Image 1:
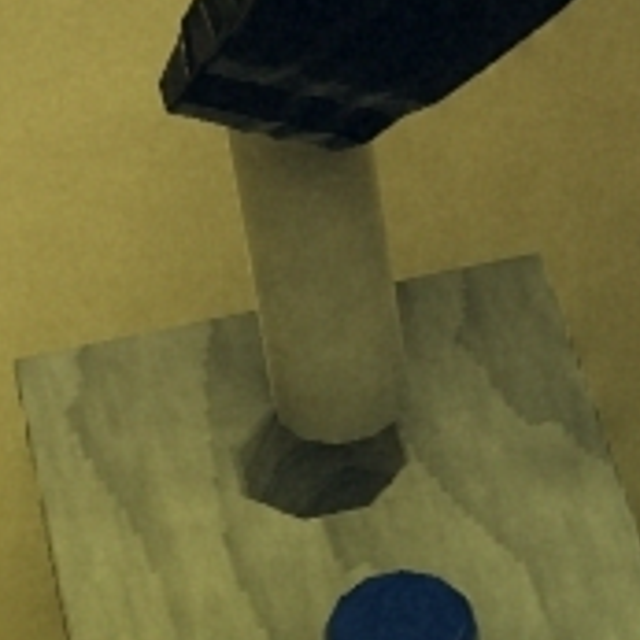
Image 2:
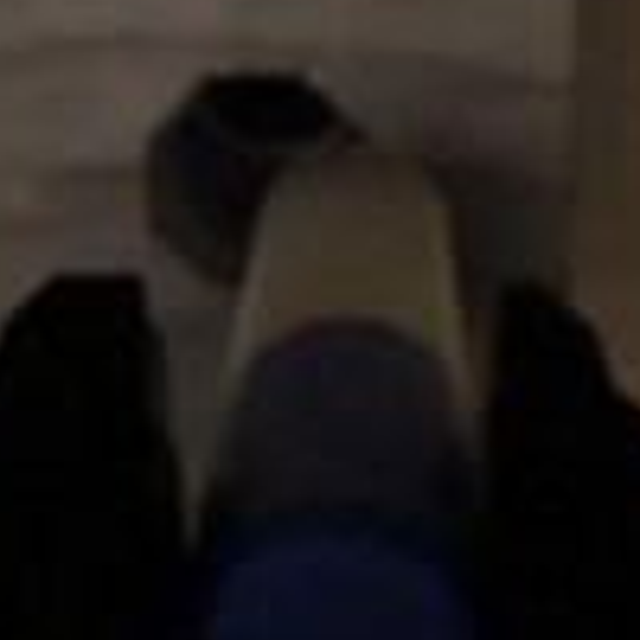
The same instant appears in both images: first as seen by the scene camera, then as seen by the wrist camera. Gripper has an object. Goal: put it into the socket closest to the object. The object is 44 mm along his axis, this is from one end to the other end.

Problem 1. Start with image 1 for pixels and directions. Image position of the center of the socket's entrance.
(319, 453)

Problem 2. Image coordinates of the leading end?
(341, 398)

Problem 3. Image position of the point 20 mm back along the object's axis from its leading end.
(304, 167)

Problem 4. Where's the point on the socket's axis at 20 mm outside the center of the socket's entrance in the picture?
(287, 220)

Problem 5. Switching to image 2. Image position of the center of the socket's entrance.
(260, 182)

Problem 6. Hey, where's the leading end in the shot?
(353, 230)

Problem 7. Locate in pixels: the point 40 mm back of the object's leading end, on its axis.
(339, 600)

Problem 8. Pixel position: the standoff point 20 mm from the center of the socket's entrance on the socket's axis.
(237, 323)

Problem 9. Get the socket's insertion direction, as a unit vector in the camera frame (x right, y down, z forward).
[-0.03, -0.19, 0.98]

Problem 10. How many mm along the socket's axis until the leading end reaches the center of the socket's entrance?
0.3 mm

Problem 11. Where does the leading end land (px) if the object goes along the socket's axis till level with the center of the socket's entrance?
(353, 228)

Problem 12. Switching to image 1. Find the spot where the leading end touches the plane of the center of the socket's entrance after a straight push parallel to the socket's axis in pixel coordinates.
(342, 401)

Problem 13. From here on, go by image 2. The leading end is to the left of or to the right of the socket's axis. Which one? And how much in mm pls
right, 4.6 mm

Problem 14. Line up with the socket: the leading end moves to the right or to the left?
left

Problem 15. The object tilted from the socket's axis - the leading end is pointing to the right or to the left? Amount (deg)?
right, 0.6 deg

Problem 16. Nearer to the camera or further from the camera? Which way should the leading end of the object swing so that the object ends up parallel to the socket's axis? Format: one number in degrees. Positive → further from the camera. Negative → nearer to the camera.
-1.3

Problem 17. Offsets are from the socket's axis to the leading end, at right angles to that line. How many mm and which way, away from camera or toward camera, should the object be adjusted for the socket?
1.9 mm toward the camera.

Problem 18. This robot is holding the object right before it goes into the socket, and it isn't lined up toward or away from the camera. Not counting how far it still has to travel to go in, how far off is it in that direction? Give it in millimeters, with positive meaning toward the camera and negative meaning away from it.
-1.9 mm

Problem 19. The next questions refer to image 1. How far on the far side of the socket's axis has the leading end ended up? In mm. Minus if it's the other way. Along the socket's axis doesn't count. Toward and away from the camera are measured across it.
4.6

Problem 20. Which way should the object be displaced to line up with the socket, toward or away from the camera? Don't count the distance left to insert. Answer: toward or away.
toward
